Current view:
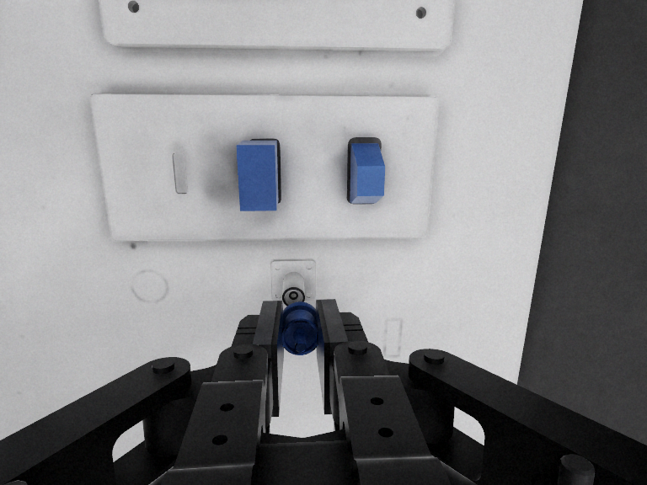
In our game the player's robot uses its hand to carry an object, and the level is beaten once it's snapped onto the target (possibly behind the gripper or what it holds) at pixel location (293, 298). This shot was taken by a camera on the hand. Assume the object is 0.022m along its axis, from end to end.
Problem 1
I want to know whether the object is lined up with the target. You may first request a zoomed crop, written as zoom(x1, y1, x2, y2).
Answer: zoom(230, 270, 350, 390)
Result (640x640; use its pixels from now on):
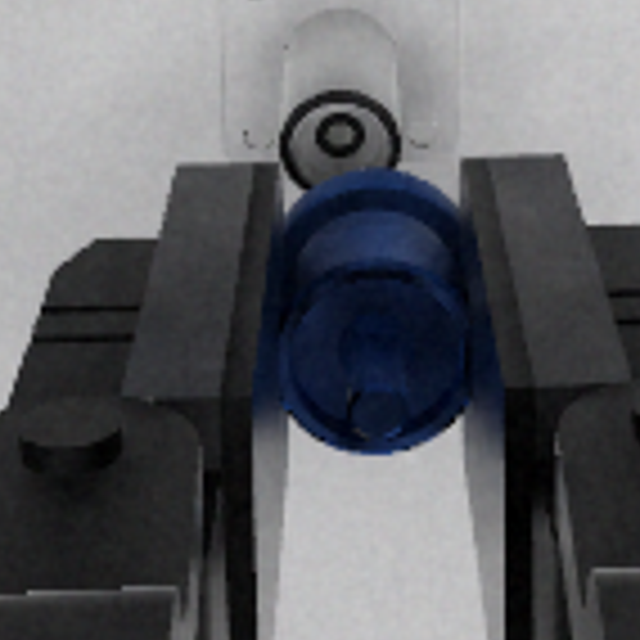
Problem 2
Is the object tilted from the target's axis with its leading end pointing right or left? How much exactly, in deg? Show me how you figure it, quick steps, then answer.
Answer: Leading end at (373, 264)
20 mm back along its center line: (375, 396)
If it were straight, that would be at (377, 424)
The difference has a component of 1.9 px left
At about 16.68 px/mm, that's 1.9 / 16.68 = 0.1 mm
Its rear end leans asin(0.1 / 20) = 0° that way
Final answer: 0°
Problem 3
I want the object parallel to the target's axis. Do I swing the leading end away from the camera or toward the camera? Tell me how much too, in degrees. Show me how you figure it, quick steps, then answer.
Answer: If it were straight, the object would be seen about 28° from end-on
It's seen about 23° from end-on
Its rear end leans 28 - 23 = 5° toward the camera, so its leading end points away from the camera
Final answer: 5° toward
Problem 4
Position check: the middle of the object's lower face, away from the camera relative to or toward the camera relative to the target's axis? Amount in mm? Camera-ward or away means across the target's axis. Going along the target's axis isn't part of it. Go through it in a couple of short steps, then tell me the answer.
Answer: Leading end at (373, 264), target at (340, 149)
Gap along the axis ≈ 3.4 mm
Pushed straight on, it lands at (372, 241)
Its miss has a component of 92.8 px away from the camera
Scale that way ≈ 13.08 px/mm
Offset = 92.8 / 13.08 = 7.1 mm
Final answer: 7.1 mm away
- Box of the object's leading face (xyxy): [267, 165, 478, 362]
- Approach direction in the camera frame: [-0.06, -0.31, 0.95]
